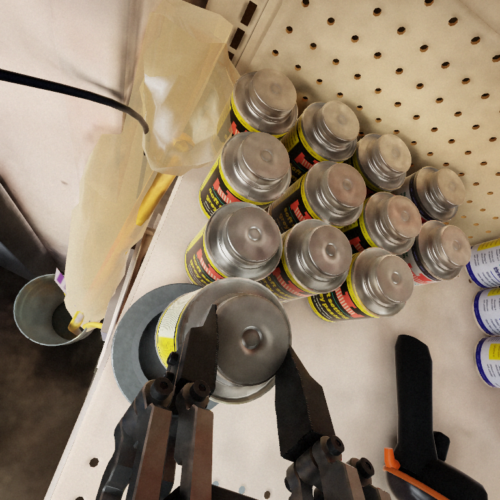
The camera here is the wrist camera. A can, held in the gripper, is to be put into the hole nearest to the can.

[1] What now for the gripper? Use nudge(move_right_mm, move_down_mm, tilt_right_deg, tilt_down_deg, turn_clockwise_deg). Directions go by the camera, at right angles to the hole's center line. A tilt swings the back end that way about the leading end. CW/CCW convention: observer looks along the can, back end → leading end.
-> nudge(-7.3, 9.6, -1, -2, 0)

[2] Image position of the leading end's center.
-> (199, 335)

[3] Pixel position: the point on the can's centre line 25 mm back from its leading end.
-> (209, 336)

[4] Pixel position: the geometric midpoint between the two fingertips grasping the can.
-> (247, 324)

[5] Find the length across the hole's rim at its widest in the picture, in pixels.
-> 90

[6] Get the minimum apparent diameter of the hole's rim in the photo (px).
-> 83

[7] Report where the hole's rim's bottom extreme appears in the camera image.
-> (180, 394)

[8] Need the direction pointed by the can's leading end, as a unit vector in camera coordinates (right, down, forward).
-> [-0.40, 0.21, 0.89]

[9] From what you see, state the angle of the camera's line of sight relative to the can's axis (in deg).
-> 15

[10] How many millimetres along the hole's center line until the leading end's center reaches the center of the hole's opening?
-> Hard to tell from nearly end-on: roughly 13 to 42 mm. A side view would settle it.

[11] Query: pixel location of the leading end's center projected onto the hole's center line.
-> (189, 348)

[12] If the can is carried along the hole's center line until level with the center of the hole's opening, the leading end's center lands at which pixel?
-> (192, 336)
